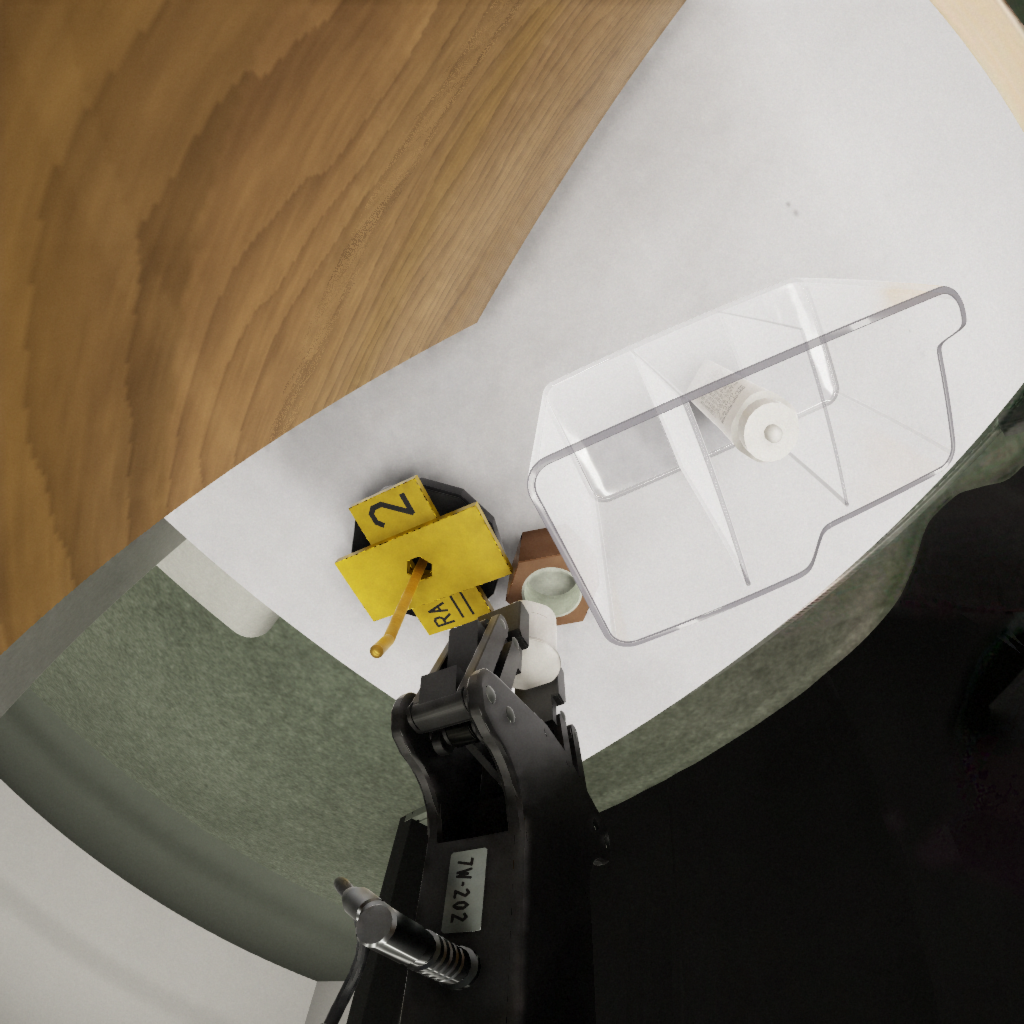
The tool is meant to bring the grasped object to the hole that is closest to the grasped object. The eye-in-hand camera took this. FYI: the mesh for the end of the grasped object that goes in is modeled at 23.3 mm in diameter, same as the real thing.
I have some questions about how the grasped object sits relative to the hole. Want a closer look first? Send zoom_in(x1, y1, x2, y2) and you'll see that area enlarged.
zoom_in(440, 540, 630, 730)
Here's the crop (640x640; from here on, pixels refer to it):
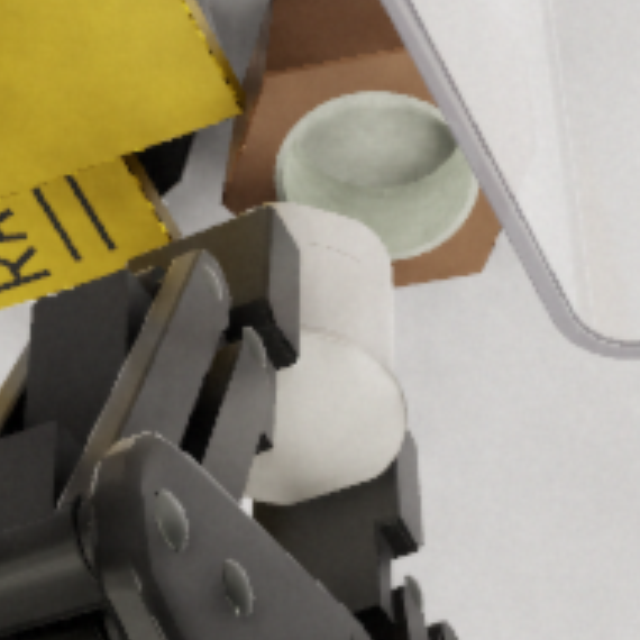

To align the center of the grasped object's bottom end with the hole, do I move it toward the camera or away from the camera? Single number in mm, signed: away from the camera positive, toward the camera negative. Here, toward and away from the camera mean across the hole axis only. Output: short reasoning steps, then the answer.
Leading end at (296, 279), hole at (377, 179)
Gap along the axis ≈ 16.4 mm
Pushed straight in, it lands at (303, 203)
Its miss has a component of 27.7 px away from the camera
Scale that way ≈ 6.41 px/mm
Offset = 27.7 / 6.41 = 4.3 mm
=> -4.3
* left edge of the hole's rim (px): (282, 174)
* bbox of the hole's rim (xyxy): [283, 99, 470, 254]
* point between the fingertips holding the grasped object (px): (276, 359)
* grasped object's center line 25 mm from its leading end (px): (288, 416)
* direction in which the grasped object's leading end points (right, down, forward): [0.06, -0.43, 0.90]
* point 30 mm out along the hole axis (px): (372, 326)
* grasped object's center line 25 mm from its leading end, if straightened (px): (283, 416)
